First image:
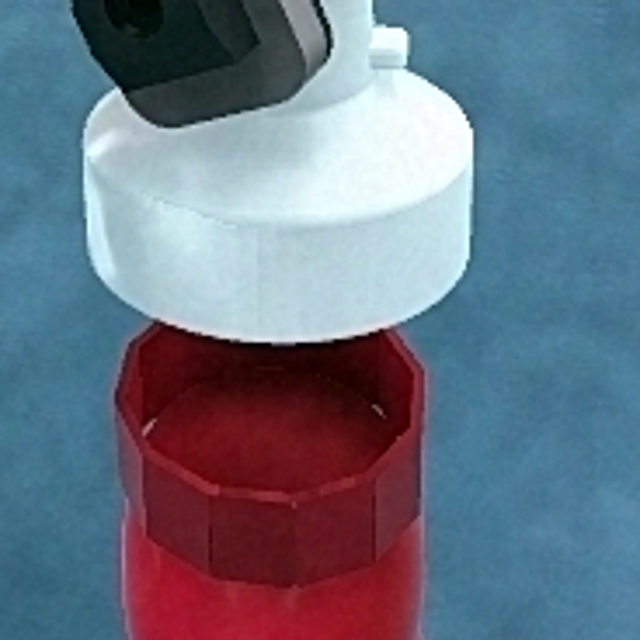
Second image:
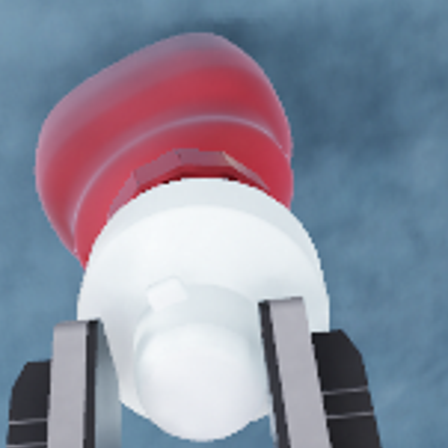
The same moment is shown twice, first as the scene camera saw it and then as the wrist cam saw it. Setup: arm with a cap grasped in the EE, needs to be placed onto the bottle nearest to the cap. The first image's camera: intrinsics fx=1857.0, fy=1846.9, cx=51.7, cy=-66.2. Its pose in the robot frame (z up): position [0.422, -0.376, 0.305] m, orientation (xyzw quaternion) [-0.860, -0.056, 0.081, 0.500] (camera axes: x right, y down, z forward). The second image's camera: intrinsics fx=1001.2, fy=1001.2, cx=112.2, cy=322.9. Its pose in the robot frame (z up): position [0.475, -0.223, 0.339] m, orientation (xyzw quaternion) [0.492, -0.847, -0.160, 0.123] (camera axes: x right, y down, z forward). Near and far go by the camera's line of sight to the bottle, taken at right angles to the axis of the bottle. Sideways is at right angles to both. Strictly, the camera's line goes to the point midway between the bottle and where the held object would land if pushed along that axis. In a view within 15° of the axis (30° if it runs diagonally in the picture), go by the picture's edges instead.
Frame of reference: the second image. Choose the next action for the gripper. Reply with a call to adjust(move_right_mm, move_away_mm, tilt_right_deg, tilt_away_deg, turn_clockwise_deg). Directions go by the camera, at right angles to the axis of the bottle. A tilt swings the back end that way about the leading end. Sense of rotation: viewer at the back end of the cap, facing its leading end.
adjust(1.7, 1.0, 9, -1, 0)
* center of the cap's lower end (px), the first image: (276, 241)
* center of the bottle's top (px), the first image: (269, 384)
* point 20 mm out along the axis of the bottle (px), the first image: (264, 249)
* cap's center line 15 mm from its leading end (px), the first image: (275, 120)
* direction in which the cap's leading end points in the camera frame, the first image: [0.05, 0.94, 0.35]
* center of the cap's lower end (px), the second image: (202, 288)
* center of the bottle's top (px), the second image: (199, 253)
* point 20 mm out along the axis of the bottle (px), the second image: (213, 290)
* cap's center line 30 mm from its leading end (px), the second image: (200, 372)
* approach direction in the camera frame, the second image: [-0.05, -0.39, 0.92]
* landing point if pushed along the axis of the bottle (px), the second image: (189, 252)
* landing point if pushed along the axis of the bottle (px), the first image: (280, 375)

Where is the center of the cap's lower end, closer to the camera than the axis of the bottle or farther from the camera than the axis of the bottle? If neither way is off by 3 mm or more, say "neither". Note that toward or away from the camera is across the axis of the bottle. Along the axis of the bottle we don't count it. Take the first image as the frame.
neither

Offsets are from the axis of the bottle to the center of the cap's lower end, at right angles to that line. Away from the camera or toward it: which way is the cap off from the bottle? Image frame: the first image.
away
